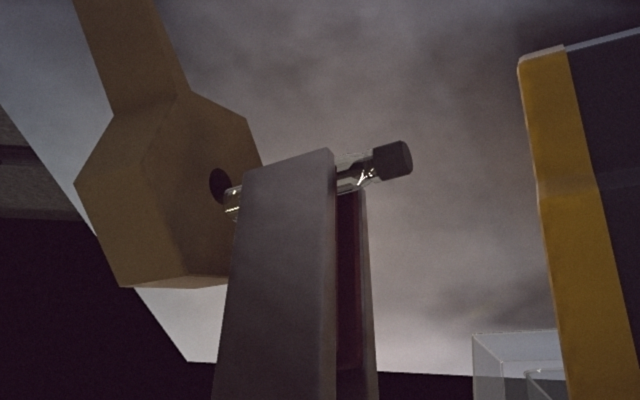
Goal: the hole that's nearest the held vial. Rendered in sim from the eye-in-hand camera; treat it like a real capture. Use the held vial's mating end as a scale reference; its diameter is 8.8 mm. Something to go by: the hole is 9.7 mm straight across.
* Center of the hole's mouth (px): (221, 186)
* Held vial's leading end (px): (231, 205)
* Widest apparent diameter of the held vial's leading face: 34 px
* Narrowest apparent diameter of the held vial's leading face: 19 px
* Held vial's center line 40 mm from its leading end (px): (376, 165)
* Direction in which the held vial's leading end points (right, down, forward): [-0.88, 0.23, 0.41]
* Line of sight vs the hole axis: 54°
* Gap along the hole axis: 2.1 mm
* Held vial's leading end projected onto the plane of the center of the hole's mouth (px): (225, 207)
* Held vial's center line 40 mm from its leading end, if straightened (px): (376, 173)
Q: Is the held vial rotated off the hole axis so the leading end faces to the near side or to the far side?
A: Near side
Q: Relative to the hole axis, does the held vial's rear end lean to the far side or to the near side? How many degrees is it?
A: Far side, 2°
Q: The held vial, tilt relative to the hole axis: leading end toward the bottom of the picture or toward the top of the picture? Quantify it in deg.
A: Down, 2°
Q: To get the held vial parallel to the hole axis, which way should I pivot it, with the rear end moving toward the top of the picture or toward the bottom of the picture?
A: Down
